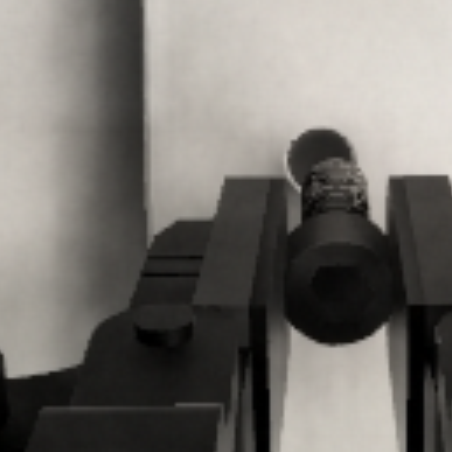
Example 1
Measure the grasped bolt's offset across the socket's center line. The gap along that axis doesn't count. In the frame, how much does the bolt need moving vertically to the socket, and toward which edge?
3.0 mm, toward the top edge
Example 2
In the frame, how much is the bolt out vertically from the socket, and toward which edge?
3.0 mm, toward the bottom edge
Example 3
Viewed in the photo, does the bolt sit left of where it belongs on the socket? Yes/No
No
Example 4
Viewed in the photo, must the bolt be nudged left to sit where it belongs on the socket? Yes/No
Yes
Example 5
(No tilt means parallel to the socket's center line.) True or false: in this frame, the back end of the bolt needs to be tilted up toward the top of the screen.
True
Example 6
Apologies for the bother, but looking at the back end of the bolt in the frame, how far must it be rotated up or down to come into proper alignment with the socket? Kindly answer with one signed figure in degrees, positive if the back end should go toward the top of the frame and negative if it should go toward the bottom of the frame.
+22°
